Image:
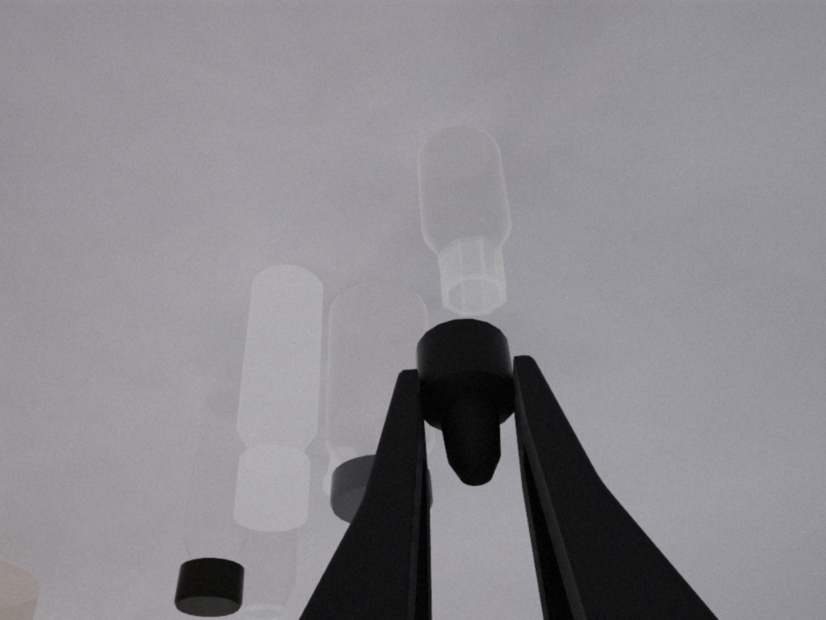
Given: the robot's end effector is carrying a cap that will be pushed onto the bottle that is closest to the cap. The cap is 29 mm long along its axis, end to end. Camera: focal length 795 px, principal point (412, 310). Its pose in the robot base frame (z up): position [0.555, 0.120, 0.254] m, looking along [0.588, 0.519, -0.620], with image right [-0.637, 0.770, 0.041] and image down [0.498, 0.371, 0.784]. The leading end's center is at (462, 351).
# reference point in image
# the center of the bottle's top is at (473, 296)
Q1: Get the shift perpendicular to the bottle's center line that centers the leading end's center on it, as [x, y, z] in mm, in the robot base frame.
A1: [-2.8, 2.1, 0.0]

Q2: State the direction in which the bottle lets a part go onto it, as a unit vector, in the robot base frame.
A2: [0.00, 0.00, -1.00]

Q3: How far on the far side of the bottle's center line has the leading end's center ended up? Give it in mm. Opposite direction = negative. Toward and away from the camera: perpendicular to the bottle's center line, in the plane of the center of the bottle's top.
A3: 0.4

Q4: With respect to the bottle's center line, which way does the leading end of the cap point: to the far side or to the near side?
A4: Far side

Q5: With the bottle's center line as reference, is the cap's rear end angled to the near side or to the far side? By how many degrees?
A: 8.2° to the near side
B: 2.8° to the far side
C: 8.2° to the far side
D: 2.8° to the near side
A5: A

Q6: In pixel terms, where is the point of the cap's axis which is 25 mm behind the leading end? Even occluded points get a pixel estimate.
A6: (472, 456)

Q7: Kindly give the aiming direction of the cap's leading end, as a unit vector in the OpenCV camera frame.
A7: [-0.02, -0.69, 0.73]

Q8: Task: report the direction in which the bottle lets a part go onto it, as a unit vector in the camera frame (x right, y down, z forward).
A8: [-0.04, -0.78, 0.62]

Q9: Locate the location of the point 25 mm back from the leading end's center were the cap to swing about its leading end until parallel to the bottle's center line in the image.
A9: (473, 467)

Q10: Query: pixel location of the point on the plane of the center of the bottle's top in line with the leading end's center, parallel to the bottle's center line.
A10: (457, 299)

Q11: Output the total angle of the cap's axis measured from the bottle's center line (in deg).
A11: 8.2°
